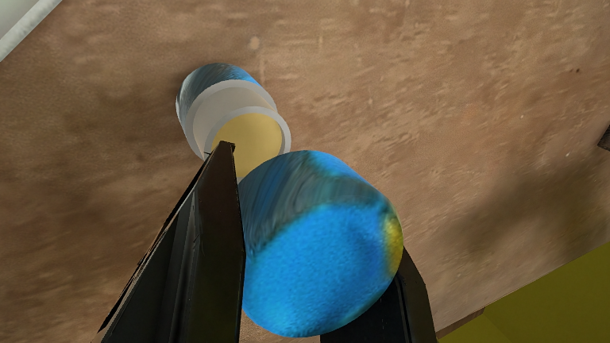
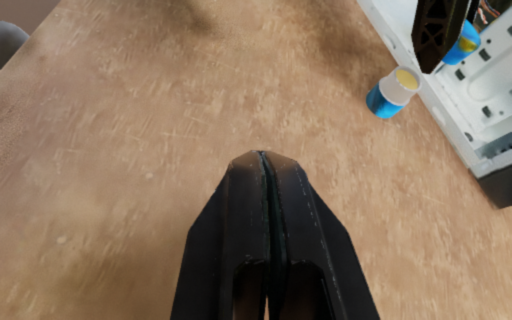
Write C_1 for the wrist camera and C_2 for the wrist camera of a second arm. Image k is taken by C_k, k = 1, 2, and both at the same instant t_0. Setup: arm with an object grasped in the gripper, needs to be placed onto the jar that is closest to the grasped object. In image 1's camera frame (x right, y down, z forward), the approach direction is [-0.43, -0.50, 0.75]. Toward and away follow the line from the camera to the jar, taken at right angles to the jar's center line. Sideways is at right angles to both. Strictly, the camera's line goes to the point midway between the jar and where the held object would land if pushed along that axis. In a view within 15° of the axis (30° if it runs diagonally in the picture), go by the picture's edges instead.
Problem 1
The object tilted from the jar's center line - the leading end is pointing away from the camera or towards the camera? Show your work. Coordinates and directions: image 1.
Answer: Leading end at (294, 218)
10 mm back along its center line: (312, 244)
If it were straight, that would be at (314, 248)
The difference has a component of 4.6 px towards the camera
At about 3.13 px/mm, that's 4.6 / 3.13 = 1.5 mm
Its rear end leans asin(1.5 / 10) = 9° that way, so its leading end points away from the camera
Answer: Away
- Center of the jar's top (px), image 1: (249, 149)
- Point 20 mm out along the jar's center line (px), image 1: (273, 184)
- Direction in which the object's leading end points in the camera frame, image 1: [-0.37, -0.40, 0.84]
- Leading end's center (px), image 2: (440, 47)
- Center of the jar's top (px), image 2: (408, 78)
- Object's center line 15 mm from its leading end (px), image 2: (459, 32)
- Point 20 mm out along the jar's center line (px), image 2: (425, 61)
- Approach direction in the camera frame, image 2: [-0.27, 0.42, 0.87]
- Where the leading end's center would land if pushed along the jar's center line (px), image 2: (408, 78)
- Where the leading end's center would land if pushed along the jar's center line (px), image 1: (248, 148)
